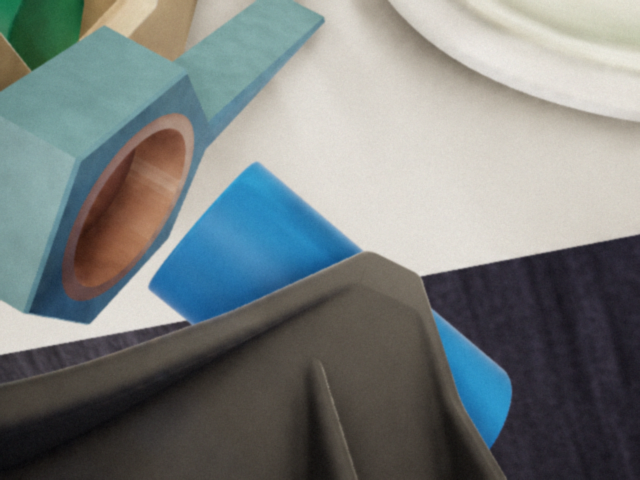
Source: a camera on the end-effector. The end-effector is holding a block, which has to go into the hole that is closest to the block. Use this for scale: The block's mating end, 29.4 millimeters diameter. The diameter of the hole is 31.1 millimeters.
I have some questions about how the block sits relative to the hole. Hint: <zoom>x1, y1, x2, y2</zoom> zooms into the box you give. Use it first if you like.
<zoom>0, 0, 350, 350</zoom>
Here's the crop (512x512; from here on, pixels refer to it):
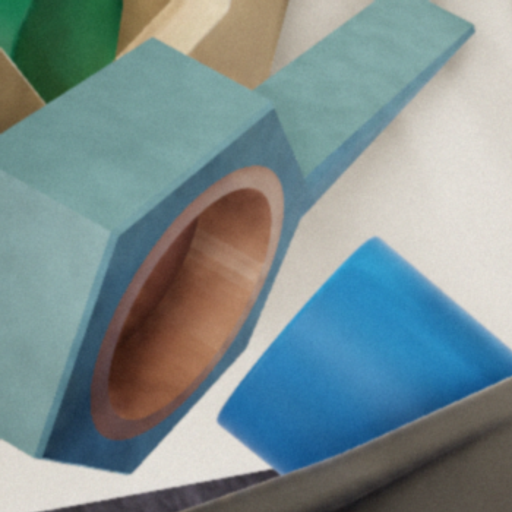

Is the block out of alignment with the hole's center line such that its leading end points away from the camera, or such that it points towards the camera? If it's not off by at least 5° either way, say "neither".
towards

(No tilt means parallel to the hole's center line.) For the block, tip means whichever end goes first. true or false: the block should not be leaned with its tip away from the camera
false

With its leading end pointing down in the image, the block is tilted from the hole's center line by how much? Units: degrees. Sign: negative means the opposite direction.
-10.0

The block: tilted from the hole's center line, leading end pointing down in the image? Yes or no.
no

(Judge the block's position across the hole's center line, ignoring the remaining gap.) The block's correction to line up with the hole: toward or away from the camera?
Toward

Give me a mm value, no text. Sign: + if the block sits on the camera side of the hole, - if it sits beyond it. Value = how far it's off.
-2.3

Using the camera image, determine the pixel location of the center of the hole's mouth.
(197, 305)

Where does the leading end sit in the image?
(296, 326)

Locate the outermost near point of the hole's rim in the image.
(146, 279)

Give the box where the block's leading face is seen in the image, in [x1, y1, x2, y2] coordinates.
[213, 234, 375, 420]

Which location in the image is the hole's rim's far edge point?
(235, 325)

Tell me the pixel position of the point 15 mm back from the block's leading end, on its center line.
(391, 406)

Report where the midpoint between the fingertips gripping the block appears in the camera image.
(489, 457)

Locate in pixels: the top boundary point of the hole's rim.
(264, 194)

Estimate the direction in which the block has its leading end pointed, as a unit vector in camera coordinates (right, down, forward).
[-0.76, -0.64, -0.09]

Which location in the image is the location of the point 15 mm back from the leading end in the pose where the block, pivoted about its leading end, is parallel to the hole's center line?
(403, 387)

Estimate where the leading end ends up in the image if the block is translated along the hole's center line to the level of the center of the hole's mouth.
(219, 282)
